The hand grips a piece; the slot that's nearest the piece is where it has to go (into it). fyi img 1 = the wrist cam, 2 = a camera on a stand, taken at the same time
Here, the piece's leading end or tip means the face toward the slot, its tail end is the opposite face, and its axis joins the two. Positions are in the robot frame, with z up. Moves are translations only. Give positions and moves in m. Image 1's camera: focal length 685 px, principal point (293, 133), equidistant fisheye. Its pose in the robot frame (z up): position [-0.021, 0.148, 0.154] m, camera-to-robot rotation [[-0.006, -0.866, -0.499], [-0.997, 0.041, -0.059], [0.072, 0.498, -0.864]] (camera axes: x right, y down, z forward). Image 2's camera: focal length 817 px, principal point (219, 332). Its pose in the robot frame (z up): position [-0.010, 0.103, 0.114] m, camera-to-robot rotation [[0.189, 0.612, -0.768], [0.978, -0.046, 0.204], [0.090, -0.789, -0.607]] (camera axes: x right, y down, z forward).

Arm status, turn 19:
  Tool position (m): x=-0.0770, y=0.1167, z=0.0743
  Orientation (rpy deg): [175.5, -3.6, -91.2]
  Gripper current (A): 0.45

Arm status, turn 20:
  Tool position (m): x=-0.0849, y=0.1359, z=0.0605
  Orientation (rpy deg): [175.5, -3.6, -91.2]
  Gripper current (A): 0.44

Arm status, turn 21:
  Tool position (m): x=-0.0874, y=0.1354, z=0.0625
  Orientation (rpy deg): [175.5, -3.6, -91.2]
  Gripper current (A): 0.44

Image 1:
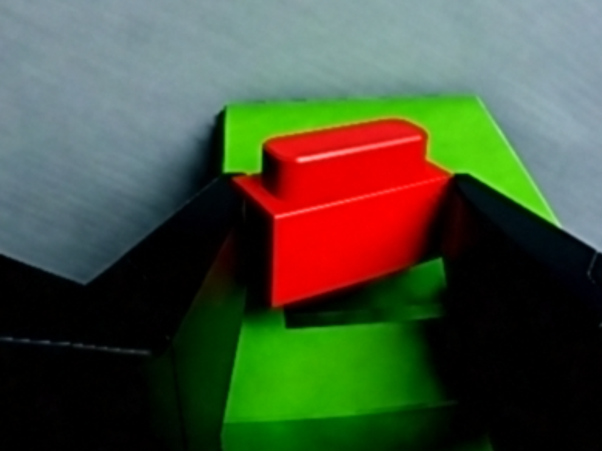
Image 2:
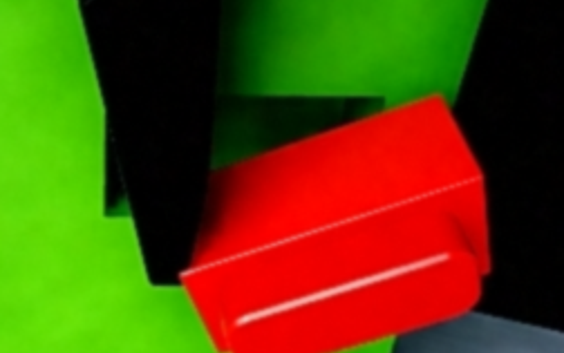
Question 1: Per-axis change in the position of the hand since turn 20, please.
x=-0.0025, y=-0.0005, z=0.0020
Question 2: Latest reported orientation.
[175.5, -3.6, -91.2]
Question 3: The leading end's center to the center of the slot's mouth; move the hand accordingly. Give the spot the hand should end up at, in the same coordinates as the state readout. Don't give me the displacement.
x=-0.0934, y=0.1278, z=0.0634
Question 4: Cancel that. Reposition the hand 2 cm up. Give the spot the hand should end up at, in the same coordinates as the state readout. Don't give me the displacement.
x=-0.0874, y=0.1354, z=0.0825
